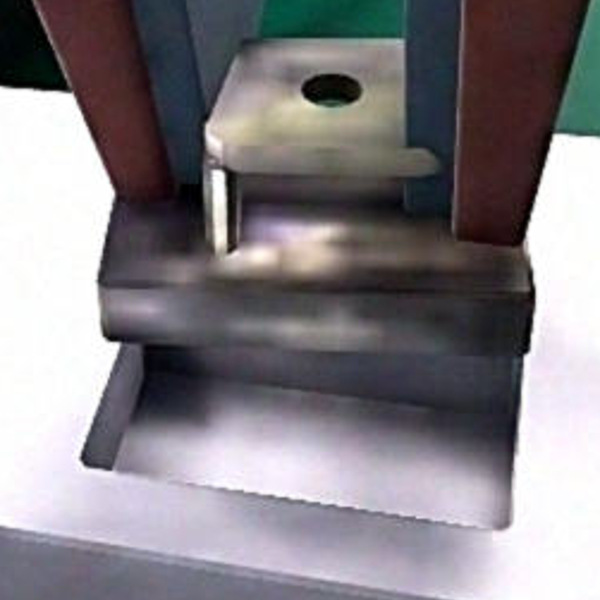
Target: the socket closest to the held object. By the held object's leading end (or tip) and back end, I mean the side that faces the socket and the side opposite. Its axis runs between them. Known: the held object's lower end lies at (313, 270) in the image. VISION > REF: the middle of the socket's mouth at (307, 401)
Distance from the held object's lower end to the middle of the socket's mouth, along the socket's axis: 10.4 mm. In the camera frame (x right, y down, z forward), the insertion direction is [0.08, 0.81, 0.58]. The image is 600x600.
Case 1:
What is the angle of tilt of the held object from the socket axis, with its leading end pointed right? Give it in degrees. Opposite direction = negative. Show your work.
Leading end at (313, 270)
10 mm back along its center line: (314, 149)
If it were straight, that would be at (312, 150)
The difference has a component of 1.9 px right
At about 16.03 px/mm, that's 1.9 / 16.03 = 0.1 mm
Its back end leans asin(0.1 / 10) = 1° that way, so its leading end points left
Answer: -1

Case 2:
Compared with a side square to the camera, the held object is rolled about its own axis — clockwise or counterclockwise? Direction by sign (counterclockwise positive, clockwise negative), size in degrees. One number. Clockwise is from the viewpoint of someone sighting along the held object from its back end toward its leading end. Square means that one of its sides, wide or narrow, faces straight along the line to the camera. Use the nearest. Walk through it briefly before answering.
Across its leading end, its midline runs from (115, 264) to (518, 276)
Square to the camera, that would run from (115, 265) to (518, 274)
So it's rolled about 1° clockwise
Answer: -1

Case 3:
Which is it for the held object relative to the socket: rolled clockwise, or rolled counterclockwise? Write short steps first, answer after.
Across its leading end, its midline runs from (115, 264) to (518, 276)
Matched to the socket, that would run from (120, 247) to (519, 294)
So it's rolled about 8° counterclockwise
Answer: counterclockwise

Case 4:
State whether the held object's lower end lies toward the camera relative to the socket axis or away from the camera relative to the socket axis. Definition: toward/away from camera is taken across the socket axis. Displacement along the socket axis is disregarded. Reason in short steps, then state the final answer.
Leading end at (313, 270), socket at (307, 401)
Gap along the axis ≈ 10.4 mm
Pushed straight in, it lands at (313, 380)
Its miss has a component of 21.7 px away from the camera
Scale that way ≈ 10.38 px/mm
Offset = 21.7 / 10.38 = 2.1 mm
Answer: away
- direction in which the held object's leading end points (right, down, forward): [0.07, 0.82, 0.57]
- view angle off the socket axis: 44°
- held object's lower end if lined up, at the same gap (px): (306, 291)
